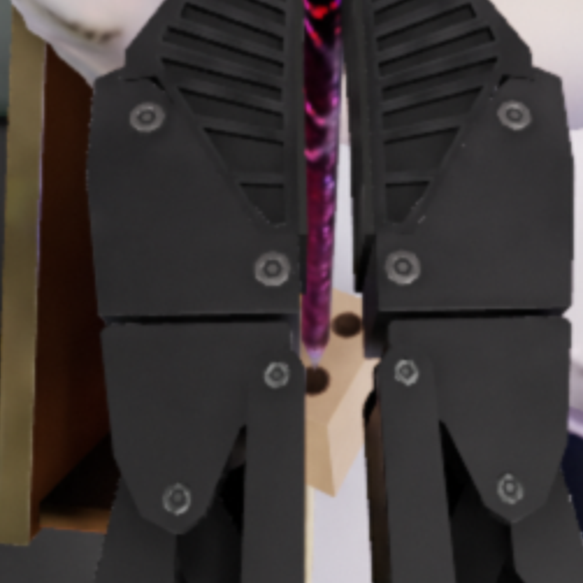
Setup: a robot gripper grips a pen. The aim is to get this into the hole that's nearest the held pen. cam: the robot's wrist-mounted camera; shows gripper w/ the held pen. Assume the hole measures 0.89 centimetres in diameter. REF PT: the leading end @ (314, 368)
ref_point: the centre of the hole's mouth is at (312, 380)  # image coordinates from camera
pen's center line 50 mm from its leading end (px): (318, 251)
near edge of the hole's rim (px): (314, 393)
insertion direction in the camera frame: [0.05, 0.82, 0.56]
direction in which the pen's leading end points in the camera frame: [-0.03, 0.80, 0.60]
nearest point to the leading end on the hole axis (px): (312, 376)
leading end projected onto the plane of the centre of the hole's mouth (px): (315, 372)

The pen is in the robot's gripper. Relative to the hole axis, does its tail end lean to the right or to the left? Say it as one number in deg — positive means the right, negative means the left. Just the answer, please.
5

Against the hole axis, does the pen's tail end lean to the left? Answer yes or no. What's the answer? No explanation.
no

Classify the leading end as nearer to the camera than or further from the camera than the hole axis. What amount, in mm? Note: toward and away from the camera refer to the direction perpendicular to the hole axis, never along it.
further, 2.5 mm

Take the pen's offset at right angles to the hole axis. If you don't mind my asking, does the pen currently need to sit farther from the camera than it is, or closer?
closer

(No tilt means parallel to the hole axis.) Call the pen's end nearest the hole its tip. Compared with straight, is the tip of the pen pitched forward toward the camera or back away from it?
The tip is pitched back away from the camera.

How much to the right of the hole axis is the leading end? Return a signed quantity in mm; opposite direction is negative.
1.0

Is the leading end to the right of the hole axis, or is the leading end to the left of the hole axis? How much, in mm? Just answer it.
right, 1.0 mm
